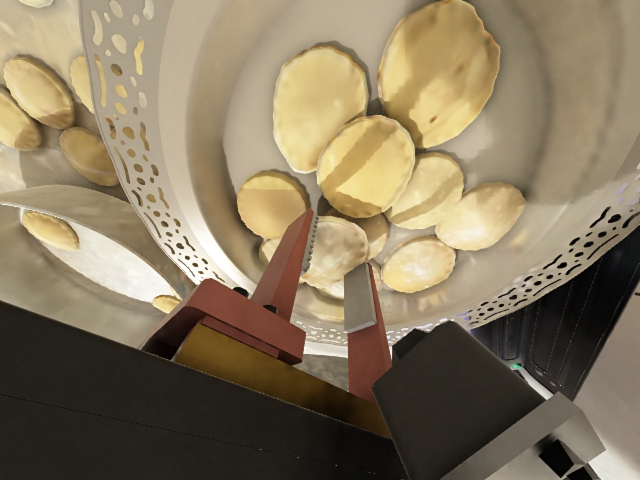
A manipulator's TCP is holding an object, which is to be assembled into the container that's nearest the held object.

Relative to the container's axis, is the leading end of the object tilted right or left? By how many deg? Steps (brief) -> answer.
Leading end at (325, 254)
10 mm back along its center line: (326, 264)
If it were straight, that would be at (325, 264)
The difference has a component of 1.4 px right
At about 1.6 px/mm, that's 1.4 / 1.6 = 0.9 mm
Its tail end leans asin(0.9 / 10) = 5° that way, so its leading end points left
Answer: 5 degrees left
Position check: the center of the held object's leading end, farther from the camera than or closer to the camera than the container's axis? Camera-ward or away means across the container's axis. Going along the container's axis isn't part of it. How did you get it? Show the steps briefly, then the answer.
Leading end at (325, 254), container at (374, 204)
Gap along the axis ≈ 6.5 mm
Pushed straight in, it lands at (325, 249)
Its miss has a component of 36.0 px farther from the camera
Scale that way ≈ 1.35 px/mm
Offset = 36.0 / 1.35 = 26.7 mm
Answer: farther
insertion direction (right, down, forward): [0.05, -0.55, 0.84]
